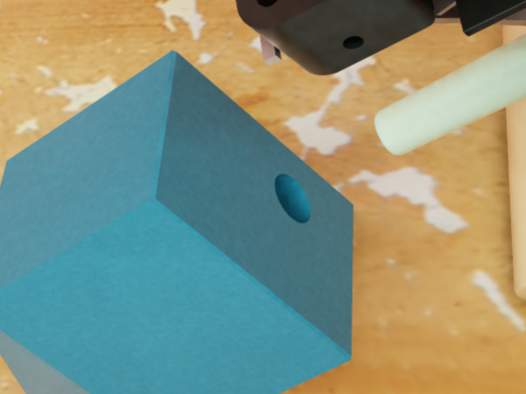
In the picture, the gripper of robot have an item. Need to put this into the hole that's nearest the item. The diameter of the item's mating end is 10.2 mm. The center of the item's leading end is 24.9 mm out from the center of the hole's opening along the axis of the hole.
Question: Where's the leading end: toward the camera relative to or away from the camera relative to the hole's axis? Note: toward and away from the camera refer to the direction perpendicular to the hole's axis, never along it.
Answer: Toward

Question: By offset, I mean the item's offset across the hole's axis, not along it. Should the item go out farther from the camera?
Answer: Yes

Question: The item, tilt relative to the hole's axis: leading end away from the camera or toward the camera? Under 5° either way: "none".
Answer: none

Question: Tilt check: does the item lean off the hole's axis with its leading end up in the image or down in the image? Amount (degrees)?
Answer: Up, 3°

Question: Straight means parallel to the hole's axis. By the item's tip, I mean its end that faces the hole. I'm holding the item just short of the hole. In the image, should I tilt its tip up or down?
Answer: Down
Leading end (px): [385, 135]
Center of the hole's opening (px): [292, 198]
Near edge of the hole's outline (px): [281, 205]
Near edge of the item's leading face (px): [377, 139]
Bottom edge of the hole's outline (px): [306, 222]
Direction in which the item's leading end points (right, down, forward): [-0.74, 0.43, 0.52]
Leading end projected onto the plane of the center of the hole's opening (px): [285, 191]
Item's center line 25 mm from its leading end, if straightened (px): [496, 72]
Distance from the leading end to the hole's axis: 2.1 mm
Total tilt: 4°
